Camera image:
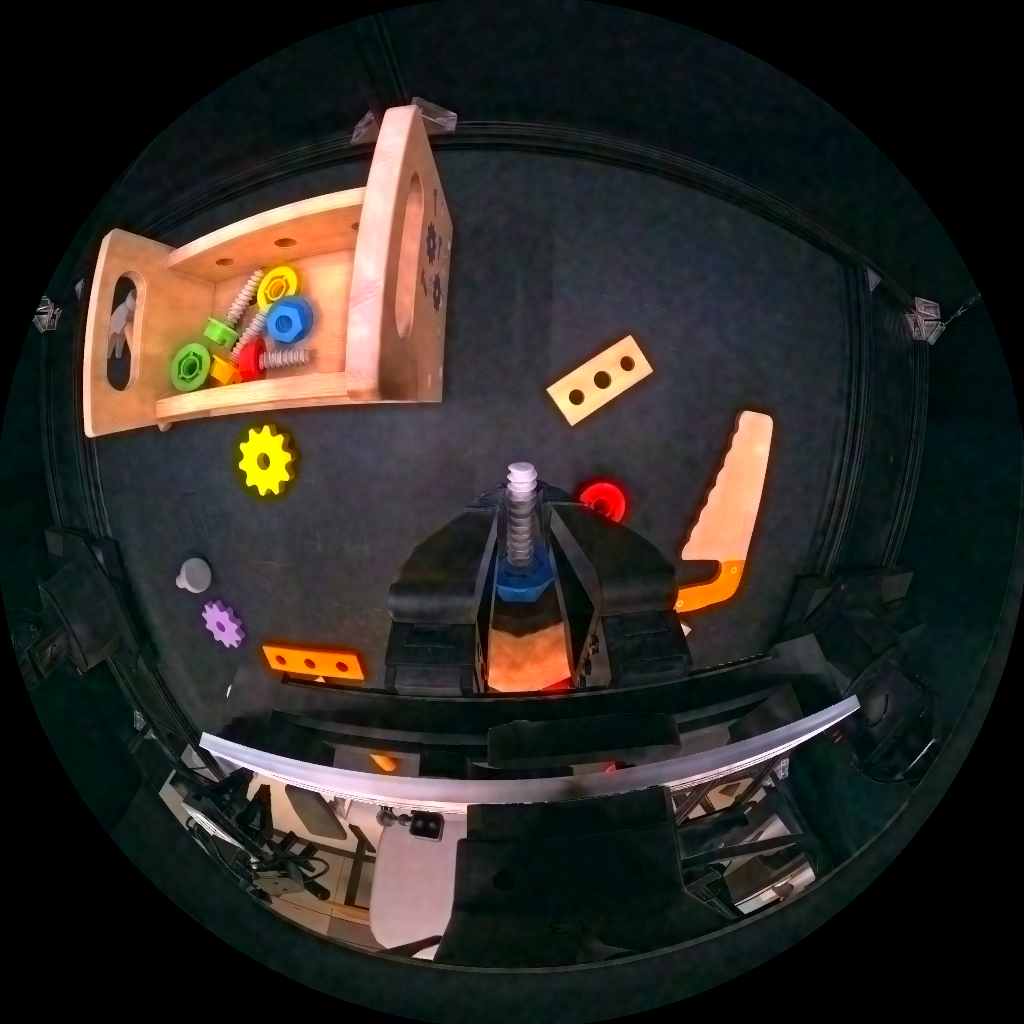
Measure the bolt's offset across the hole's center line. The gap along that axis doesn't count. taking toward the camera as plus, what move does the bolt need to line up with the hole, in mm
-3.0 mm
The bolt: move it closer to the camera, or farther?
Farther
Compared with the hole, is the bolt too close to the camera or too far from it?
Too close
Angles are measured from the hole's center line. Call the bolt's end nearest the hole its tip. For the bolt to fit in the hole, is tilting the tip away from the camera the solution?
No
